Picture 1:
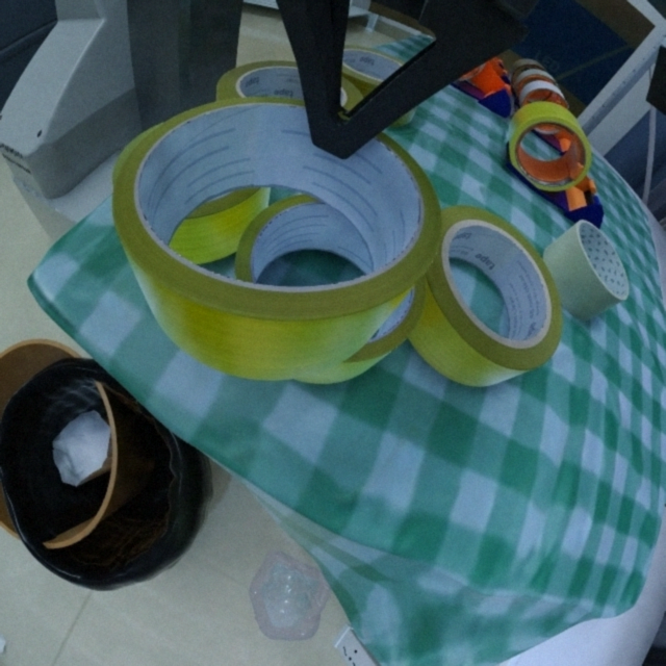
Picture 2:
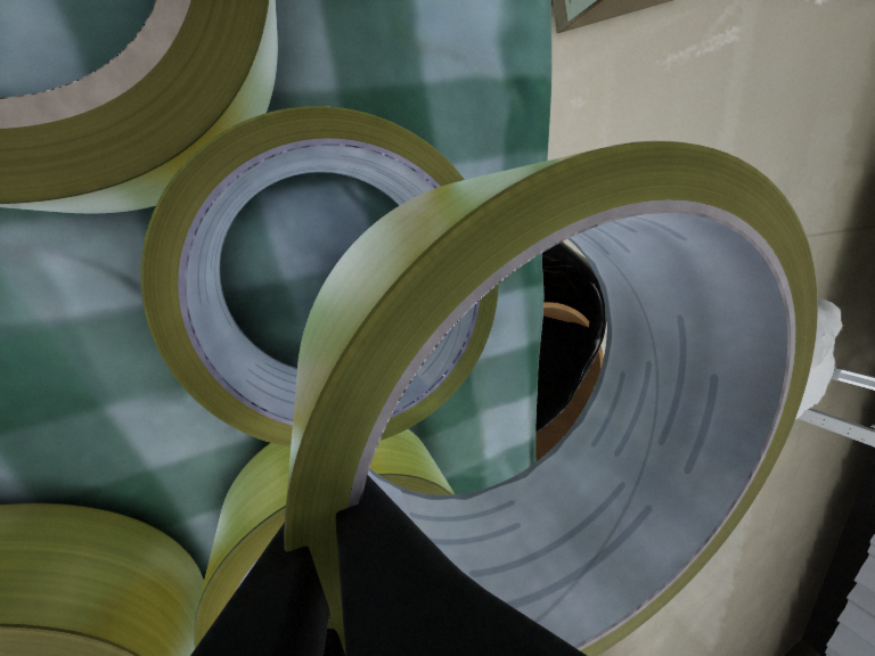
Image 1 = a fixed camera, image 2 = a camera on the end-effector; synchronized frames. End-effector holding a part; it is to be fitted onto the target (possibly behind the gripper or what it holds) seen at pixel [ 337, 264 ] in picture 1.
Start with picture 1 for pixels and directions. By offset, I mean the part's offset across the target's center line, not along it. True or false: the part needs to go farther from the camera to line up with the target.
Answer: True
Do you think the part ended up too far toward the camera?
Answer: Yes
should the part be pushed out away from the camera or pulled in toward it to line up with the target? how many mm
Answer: pushed out away from the camera, 21 mm
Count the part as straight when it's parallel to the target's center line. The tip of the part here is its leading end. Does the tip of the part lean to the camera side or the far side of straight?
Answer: It leans to the camera side, by 3.7°.
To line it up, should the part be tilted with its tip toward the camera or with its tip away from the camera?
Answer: Tilt it 3.7° with its tip away from the camera.
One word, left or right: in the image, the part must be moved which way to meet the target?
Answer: right
